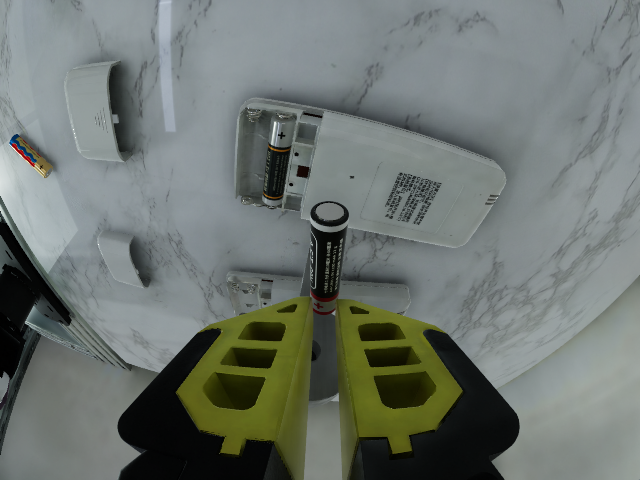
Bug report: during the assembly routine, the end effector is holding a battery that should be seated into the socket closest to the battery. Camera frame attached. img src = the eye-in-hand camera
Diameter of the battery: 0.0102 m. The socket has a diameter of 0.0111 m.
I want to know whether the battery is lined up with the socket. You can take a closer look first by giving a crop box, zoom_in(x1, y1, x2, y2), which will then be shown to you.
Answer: zoom_in(230, 210, 430, 410)
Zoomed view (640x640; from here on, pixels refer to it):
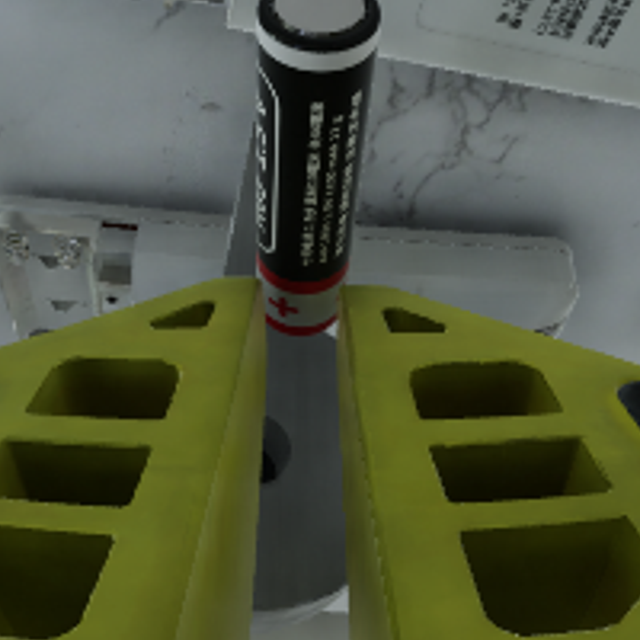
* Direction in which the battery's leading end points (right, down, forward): [-0.03, 0.72, 0.70]
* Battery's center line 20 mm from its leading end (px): (306, 198)
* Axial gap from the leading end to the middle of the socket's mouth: 28.4 mm
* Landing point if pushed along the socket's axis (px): (257, 409)

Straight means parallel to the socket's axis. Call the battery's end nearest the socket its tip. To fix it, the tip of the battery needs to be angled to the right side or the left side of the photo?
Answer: It needs to be angled to the left side.

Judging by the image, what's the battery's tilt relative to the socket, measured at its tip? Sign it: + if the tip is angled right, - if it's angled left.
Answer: 10°
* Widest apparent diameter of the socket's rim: 80 px
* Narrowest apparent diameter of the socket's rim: 71 px
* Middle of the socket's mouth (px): (251, 447)

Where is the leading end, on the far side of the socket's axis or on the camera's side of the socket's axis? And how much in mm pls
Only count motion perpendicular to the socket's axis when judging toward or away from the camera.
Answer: 5.9 mm to the far side

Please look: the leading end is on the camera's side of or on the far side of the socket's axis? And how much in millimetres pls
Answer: 5.9 mm to the far side
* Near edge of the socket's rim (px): (237, 481)
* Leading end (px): (299, 306)
